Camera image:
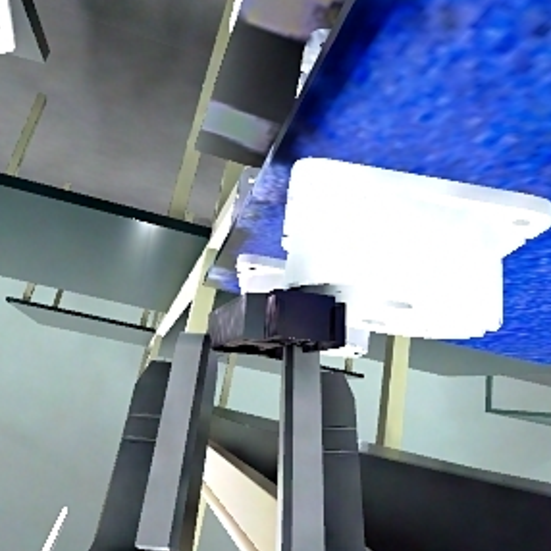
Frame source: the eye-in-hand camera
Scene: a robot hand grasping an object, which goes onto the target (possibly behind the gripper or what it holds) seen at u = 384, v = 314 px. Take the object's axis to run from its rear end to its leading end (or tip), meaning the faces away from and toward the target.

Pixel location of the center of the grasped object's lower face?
[273, 307]
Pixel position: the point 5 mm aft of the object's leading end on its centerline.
[271, 335]
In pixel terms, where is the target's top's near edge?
[401, 288]
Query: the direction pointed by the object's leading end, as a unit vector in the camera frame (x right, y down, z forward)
[0.05, -0.94, 0.35]
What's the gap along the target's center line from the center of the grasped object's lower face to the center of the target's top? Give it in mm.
3.2 mm
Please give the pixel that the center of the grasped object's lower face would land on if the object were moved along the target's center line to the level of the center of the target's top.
[276, 291]
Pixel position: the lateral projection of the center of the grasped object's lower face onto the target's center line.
[382, 330]
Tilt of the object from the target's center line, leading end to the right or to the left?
left
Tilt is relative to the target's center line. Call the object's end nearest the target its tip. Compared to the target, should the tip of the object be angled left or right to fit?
Right.
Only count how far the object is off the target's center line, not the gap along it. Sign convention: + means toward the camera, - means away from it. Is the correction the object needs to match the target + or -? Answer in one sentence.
The correction is -.
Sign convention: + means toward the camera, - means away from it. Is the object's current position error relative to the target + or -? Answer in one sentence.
The error is +.
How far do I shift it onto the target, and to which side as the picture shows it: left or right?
20.9 mm to the right
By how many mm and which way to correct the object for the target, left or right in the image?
20.9 mm right
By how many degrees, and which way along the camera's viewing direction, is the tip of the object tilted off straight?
2° toward the camera
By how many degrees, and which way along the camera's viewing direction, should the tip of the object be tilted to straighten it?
2° away from the camera
